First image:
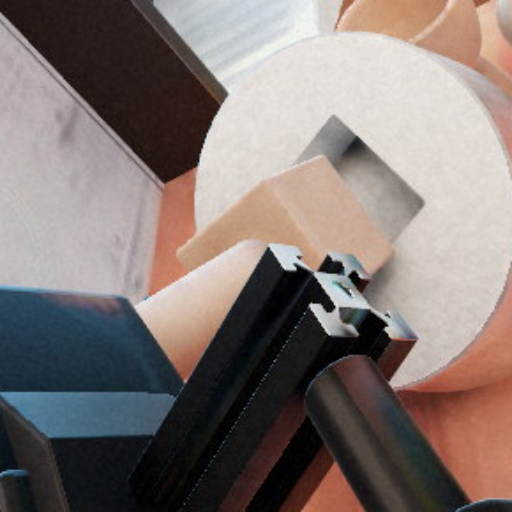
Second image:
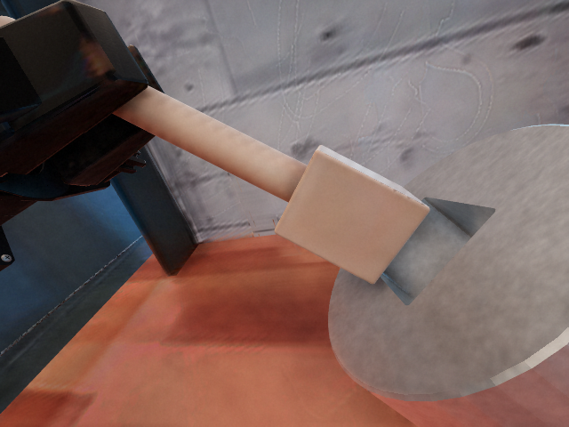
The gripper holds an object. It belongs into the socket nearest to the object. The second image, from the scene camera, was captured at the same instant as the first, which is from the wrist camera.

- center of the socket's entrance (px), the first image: [338, 204]
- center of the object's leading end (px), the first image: [317, 234]
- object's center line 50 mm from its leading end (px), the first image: [214, 301]
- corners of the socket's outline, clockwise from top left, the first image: [333, 112], [427, 202], [344, 301], [259, 206]
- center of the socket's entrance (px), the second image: [417, 242]
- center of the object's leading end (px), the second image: [390, 232]
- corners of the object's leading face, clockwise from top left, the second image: [403, 187], [433, 209], [374, 286], [362, 246]
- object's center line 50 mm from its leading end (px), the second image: [251, 159]
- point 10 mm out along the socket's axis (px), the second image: [391, 221]
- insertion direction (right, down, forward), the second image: [0.79, 0.60, 0.08]
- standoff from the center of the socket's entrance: 5.0 mm
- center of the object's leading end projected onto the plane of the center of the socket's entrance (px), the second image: [402, 241]
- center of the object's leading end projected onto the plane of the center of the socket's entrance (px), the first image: [326, 233]
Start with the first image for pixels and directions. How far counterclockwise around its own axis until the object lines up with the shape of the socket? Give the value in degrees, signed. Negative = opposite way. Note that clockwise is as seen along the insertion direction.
13
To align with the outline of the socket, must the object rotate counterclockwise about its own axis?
yes
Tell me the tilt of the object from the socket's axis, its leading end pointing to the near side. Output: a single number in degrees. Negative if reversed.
-4
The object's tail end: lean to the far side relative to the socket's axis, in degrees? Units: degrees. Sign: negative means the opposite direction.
-4
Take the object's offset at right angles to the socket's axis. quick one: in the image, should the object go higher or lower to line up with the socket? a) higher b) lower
a
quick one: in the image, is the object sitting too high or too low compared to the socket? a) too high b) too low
b
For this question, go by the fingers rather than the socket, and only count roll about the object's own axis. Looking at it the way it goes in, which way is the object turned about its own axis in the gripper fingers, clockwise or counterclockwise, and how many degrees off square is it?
18° clockwise
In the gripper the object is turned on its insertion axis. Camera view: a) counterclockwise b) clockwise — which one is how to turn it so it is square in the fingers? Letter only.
a
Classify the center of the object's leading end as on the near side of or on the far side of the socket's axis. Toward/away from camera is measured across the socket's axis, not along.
far side
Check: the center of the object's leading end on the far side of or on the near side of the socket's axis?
far side
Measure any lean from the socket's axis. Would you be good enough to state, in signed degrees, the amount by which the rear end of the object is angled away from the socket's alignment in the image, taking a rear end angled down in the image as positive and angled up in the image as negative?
+10°
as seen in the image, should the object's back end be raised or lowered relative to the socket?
it should be raised.
